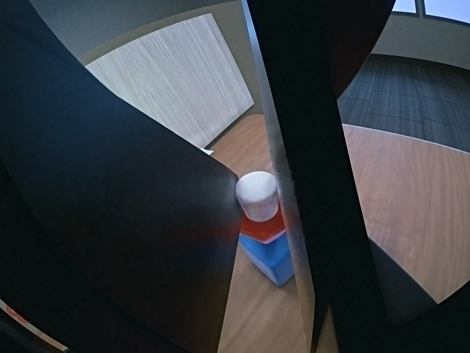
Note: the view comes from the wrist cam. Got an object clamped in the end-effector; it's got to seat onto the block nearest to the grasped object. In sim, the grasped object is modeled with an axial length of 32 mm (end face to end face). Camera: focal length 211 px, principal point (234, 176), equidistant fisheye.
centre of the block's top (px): (273, 232)
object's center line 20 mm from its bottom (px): (260, 205)
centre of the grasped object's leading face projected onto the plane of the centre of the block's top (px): (268, 235)
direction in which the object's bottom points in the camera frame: [0.24, 0.73, 0.63]

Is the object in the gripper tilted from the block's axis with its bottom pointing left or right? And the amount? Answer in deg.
4.3 degrees left

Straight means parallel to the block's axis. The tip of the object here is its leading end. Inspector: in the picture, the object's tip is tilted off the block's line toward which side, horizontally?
Left
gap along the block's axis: 4 mm
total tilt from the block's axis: 4.3 degrees
